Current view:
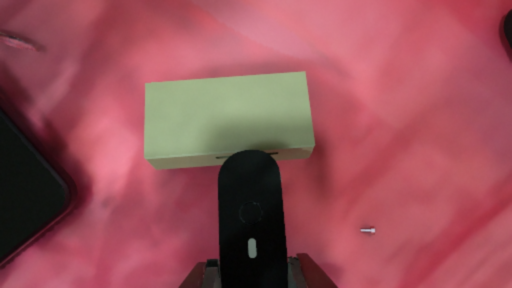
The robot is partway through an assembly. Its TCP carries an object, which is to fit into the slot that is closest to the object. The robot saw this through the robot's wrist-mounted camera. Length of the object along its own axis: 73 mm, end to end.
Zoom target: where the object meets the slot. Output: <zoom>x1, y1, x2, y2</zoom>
<zoom>140, 98, 330, 288</zoom>
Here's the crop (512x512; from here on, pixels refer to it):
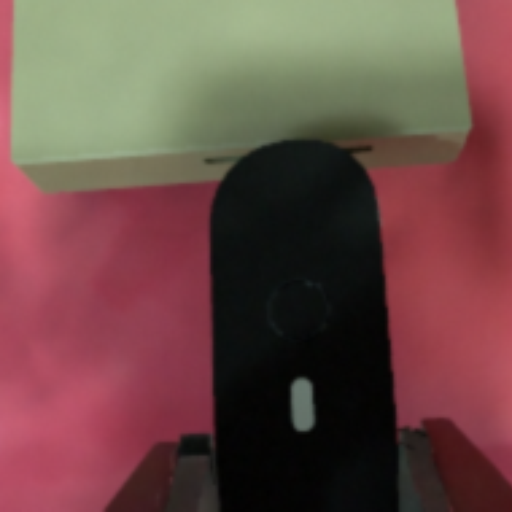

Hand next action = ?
Shift the object 8.3 mm farther from the camera. Then push it straight in.

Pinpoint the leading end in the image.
(289, 141)

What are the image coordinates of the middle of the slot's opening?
(288, 155)

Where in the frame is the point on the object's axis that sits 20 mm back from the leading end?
(300, 334)

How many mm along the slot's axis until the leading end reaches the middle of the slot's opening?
1.1 mm

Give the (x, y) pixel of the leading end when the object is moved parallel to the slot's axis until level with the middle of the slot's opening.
(289, 131)
